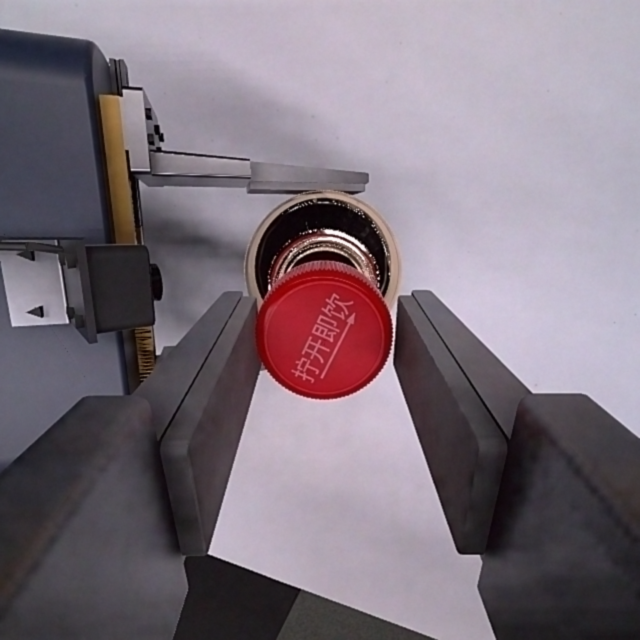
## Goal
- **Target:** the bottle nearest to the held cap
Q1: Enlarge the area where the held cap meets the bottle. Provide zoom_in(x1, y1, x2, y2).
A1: zoom_in(180, 270, 410, 500)
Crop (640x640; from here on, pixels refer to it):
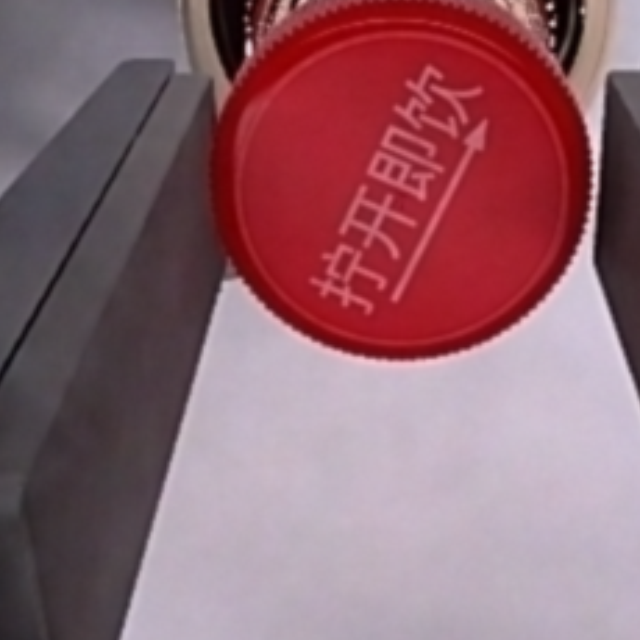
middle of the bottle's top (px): [401, 68]
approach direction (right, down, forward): [0.00, -0.21, 0.98]
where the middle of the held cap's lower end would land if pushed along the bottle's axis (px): [399, 133]
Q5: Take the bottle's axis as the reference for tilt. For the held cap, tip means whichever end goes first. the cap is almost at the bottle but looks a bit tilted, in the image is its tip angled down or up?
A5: its tip is angled up.
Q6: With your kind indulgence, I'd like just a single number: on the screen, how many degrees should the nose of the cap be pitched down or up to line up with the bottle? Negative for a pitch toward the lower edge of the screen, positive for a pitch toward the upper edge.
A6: -4.2°
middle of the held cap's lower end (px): [399, 146]
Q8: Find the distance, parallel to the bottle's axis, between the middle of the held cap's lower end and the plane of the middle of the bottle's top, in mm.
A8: Can't tell exactly from nearly end-on: roughly 3 to 14 mm. A side view would help.
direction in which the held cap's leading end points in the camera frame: [0.00, -0.28, 0.96]
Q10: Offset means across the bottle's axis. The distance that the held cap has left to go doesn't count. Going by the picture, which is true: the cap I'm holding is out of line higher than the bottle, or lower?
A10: lower
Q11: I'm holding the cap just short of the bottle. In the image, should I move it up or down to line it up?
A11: up
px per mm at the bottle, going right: 11.2
